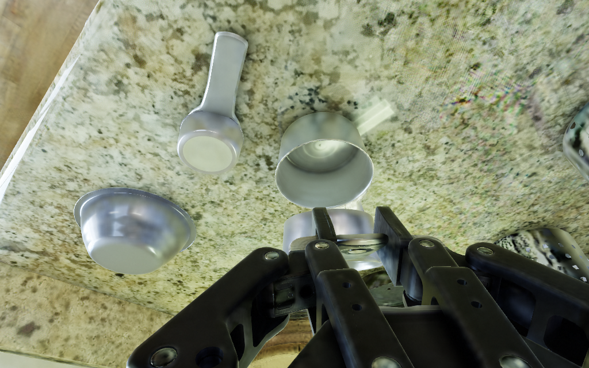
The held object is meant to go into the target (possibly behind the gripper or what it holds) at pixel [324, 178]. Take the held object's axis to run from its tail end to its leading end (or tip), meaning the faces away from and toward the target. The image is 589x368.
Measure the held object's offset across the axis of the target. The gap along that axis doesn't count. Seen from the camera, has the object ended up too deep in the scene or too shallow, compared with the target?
Too shallow
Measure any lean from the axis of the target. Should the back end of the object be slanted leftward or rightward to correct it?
It should be slanted rightward.
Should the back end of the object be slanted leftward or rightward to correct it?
It should be slanted rightward.
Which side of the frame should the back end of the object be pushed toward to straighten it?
Right
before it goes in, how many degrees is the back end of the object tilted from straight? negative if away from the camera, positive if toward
-22.8°
